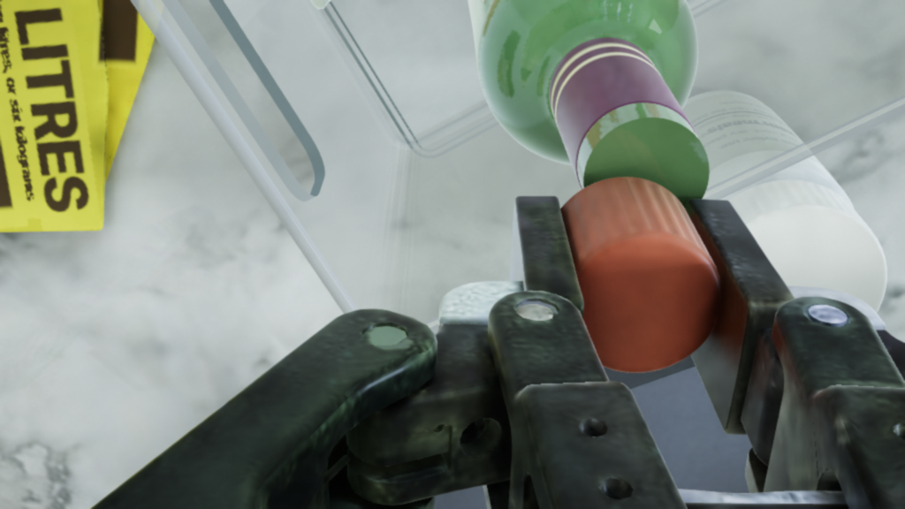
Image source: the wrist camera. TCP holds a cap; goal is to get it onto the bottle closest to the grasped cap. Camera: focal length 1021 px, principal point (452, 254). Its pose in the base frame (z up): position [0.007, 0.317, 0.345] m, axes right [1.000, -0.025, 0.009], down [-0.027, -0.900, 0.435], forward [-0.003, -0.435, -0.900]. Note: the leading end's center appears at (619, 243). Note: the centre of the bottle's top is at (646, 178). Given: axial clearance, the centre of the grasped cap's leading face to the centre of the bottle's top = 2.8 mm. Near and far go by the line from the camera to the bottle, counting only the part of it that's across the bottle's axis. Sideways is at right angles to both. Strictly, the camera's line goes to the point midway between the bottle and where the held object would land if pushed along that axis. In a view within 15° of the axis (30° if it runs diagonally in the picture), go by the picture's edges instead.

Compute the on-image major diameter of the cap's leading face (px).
147 px
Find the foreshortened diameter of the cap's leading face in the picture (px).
129 px
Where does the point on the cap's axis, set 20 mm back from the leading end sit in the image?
(640, 302)
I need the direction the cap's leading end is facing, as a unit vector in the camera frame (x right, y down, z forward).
[-0.01, -0.44, 0.90]
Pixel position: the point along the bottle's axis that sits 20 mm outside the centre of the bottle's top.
(671, 228)
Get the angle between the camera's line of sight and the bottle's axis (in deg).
24 degrees
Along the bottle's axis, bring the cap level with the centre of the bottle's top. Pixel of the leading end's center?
(616, 236)
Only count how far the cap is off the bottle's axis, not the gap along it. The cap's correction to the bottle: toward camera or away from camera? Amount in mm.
Toward camera, 7.8 mm.
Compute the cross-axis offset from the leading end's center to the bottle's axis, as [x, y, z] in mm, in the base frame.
[4.3, 10.4, 0.0]
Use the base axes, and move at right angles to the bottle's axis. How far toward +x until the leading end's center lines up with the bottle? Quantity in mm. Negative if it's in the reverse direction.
4.3
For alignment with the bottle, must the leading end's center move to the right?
yes
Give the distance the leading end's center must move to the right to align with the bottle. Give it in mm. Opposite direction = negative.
8.1
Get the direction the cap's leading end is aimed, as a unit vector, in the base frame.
[0.00, 0.01, -1.00]
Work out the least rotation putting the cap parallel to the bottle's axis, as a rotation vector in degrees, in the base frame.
[0, 0, 0]
